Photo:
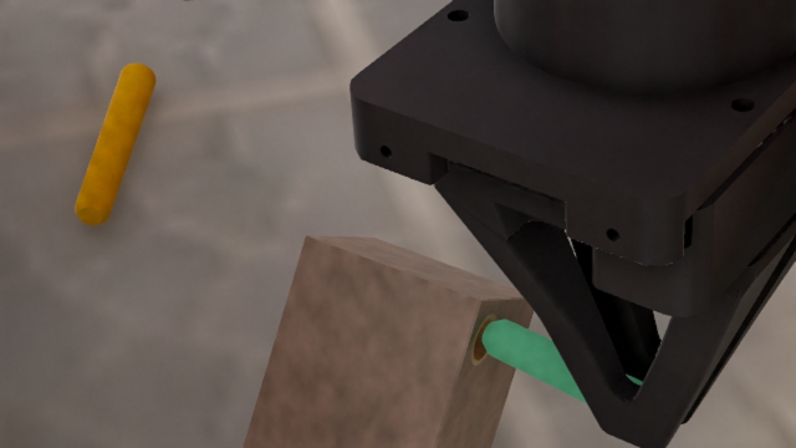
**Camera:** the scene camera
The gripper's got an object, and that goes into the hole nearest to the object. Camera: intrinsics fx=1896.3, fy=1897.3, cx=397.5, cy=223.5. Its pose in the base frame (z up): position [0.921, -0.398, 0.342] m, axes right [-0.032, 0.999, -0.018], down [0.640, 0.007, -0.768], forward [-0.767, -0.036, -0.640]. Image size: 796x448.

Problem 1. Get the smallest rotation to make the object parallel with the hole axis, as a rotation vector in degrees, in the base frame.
[0, 0, 6]
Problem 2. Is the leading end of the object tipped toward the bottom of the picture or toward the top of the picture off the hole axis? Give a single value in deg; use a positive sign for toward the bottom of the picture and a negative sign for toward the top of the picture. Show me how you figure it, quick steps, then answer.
Leading end at (488, 332)
20 mm back along its center line: (566, 369)
If it were straight, that would be at (571, 363)
The difference has a component of 7.6 px toward the bottom of the picture
At about 4.67 px/mm, that's 7.6 / 4.67 = 1.6 mm
Its rear end leans asin(1.6 / 20) = 5° that way, so its leading end points toward the top of the picture
Final answer: -5
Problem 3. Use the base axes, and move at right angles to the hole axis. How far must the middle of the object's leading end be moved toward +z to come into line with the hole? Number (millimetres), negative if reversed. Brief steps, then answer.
Move toward the bottom of the picture ≈ 1.8 mm, along [0.64, -0.34, -0.69]
Move further from the camera ≈ 2.0 mm, along [-0.60, 0.33, -0.73]
z: 1.8 × -0.69 + 2.0 × -0.73 = -2.7 mm
Final answer: -2.7
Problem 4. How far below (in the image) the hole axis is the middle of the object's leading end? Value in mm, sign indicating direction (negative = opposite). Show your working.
Leading end at (488, 332), hole at (484, 339)
Gap along the axis ≈ 1.1 mm
Pushed straight in, it lands at (484, 330)
Its miss has a component of 8.2 px toward the top of the picture
Scale that way ≈ 4.56 px/mm
Offset = 8.2 / 4.56 = 1.8 mm
Final answer: -1.8
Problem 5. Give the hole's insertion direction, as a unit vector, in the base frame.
[-0.47, -0.88, 0.00]
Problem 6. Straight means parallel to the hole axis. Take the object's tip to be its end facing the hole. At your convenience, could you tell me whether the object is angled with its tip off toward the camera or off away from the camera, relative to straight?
Away
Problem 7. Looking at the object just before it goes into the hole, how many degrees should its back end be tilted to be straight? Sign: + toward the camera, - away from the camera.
-4°
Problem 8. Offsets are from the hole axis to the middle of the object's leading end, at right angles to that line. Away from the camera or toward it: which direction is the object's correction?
Away from the camera.
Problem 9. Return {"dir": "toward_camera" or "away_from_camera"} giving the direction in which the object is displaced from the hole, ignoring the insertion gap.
{"dir": "toward_camera"}
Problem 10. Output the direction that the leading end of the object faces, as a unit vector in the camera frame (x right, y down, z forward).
[-0.81, -0.37, 0.46]
